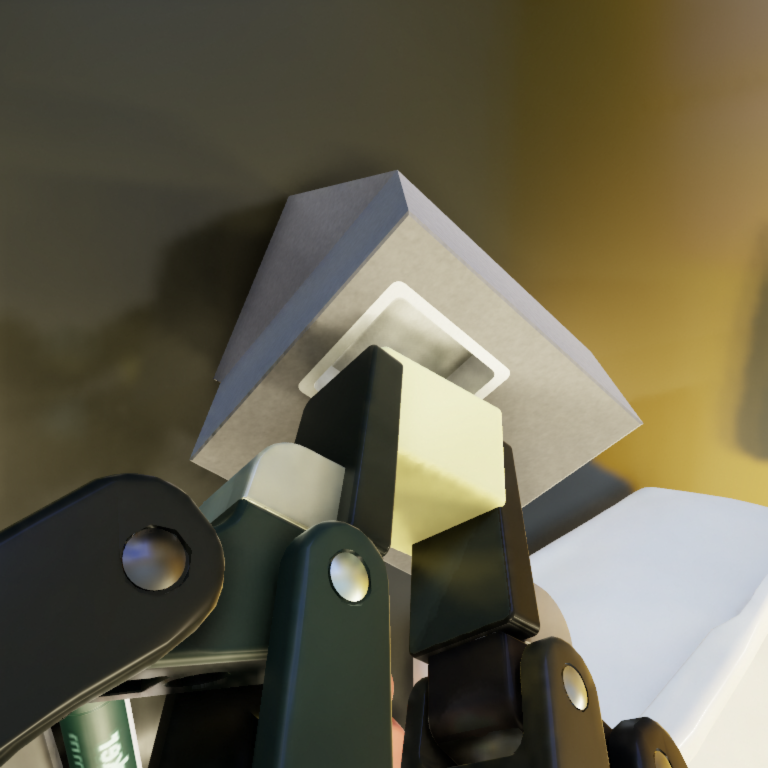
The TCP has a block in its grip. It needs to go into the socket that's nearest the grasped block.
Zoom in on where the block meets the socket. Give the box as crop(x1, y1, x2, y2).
crop(220, 170, 580, 530)
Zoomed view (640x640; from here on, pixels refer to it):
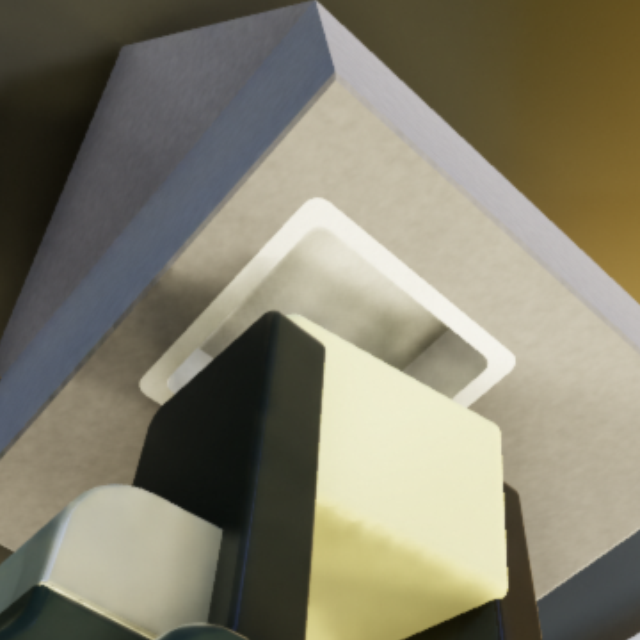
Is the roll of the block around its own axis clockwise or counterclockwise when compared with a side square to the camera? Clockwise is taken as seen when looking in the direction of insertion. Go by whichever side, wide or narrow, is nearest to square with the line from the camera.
Clockwise
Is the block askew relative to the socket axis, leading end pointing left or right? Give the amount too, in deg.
11° right
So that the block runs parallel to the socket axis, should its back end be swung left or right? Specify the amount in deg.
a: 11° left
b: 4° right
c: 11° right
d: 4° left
c
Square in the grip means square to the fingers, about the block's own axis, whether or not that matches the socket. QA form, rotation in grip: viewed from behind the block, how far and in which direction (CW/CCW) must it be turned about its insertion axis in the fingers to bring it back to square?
9° CW
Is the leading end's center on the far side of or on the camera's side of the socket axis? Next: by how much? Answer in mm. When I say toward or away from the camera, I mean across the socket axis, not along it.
2.9 mm to the far side
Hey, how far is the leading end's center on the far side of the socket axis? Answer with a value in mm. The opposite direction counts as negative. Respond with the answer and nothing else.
2.9
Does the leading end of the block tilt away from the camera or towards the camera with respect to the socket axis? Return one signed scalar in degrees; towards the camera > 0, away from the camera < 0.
9
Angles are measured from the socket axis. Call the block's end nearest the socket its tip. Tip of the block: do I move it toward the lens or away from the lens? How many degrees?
Away from the lens, 9°
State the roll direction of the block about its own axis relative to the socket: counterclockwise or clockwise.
Counterclockwise
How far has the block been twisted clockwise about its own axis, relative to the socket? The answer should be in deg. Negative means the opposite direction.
-9
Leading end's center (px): [331, 433]
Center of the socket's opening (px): [327, 374]
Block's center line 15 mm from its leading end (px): [317, 541]
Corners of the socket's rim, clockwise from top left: [317, 220], [493, 363], [335, 498], [161, 385]
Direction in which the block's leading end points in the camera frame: [0.13, -0.70, 0.70]
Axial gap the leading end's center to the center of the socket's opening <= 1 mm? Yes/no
No
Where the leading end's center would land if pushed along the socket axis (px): [327, 393]
